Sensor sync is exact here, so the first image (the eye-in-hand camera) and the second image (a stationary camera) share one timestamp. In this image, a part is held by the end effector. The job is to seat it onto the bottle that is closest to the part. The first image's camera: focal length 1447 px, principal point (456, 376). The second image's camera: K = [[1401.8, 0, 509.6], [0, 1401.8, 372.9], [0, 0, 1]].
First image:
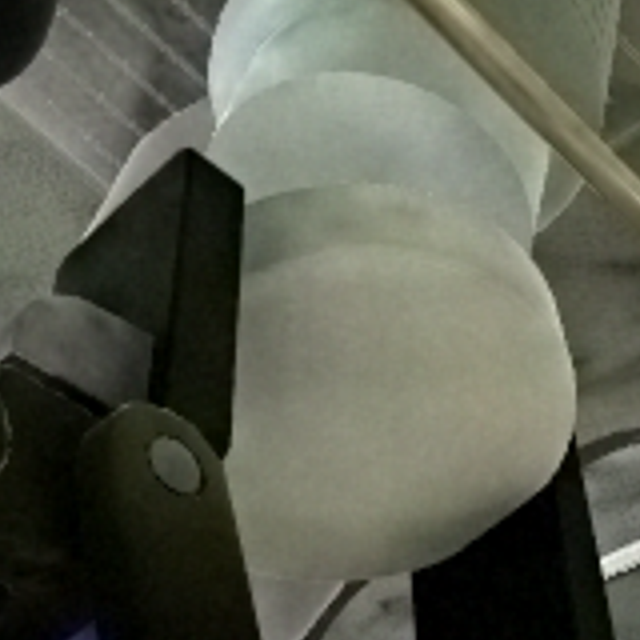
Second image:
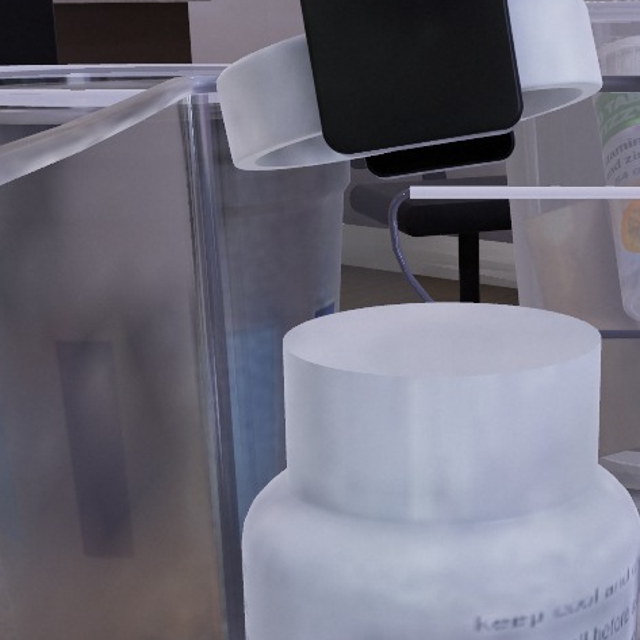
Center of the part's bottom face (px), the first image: (343, 364)
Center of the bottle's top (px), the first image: (363, 222)
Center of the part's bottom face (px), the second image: (420, 129)
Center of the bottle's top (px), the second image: (442, 334)
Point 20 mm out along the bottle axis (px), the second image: (439, 178)
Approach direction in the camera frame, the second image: [0.01, 0.97, 0.26]
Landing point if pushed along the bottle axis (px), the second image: (425, 331)
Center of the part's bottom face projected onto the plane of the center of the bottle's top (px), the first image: (385, 220)
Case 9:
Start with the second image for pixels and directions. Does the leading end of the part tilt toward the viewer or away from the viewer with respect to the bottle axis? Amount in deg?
Toward, 11°
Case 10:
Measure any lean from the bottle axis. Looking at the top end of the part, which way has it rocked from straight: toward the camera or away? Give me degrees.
Away from the camera, 11°
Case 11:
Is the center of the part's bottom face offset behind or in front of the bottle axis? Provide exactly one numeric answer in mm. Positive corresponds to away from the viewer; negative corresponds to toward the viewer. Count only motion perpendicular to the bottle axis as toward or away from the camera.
1.5
